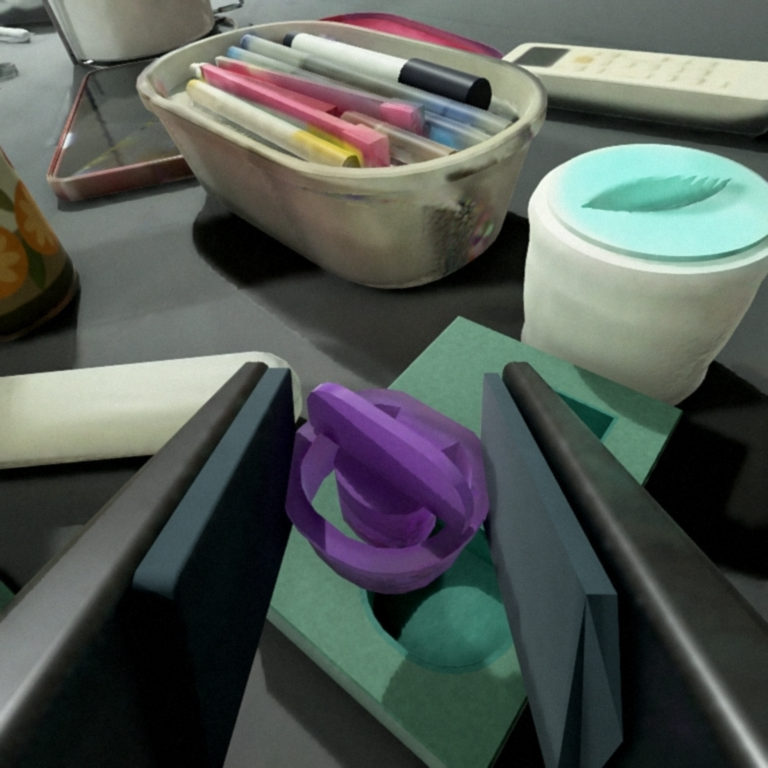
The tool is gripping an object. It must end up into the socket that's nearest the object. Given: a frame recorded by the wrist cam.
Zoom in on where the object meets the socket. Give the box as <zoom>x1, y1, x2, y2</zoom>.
<zoom>210, 350, 590, 730</zoom>
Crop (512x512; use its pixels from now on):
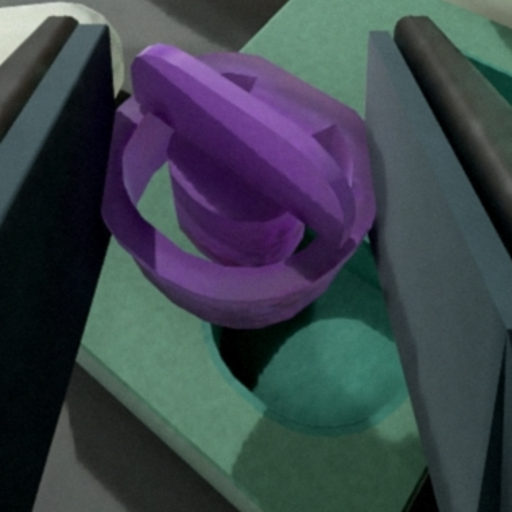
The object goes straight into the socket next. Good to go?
No. Tilt the object's back end 4.4° left, pivoting on its lower end. Move the object 8.6 mm right and 0.7 mm towards the camera. Then slide it straight in.
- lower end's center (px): (238, 215)
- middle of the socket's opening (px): (316, 309)
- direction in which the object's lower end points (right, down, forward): [0.01, 0.66, 0.75]
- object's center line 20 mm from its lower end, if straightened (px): (219, 110)
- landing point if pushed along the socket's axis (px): (254, 309)
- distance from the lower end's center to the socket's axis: 8.7 mm
